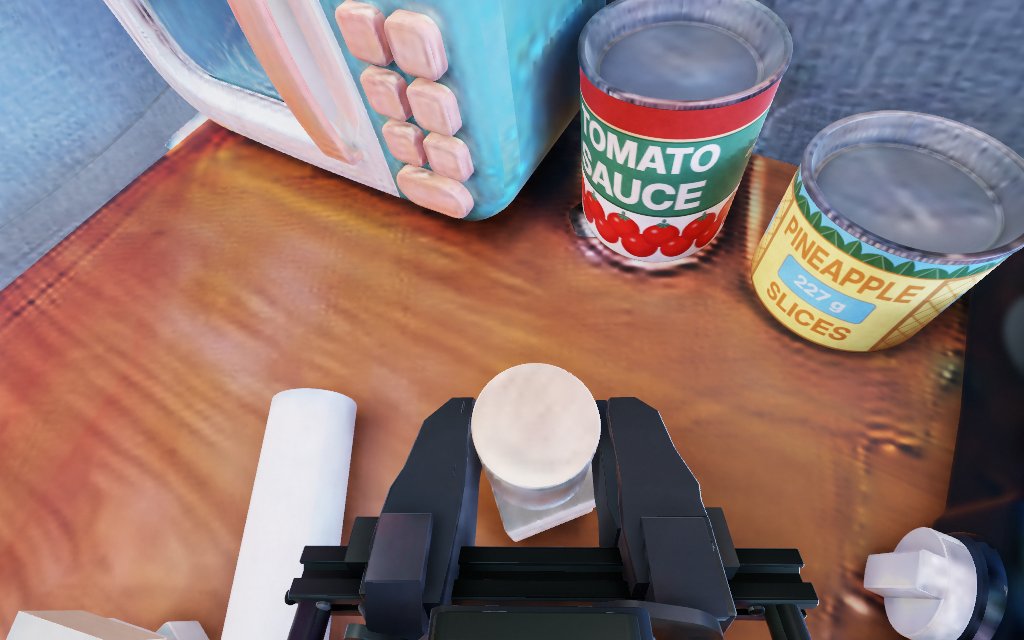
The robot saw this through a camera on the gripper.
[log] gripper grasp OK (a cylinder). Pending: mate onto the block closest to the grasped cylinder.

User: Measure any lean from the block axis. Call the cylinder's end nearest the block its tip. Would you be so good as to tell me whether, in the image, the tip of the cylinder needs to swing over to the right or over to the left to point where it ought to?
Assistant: It needs to swing 4° over to the right.

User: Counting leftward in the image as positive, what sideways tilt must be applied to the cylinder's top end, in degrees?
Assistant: 4°
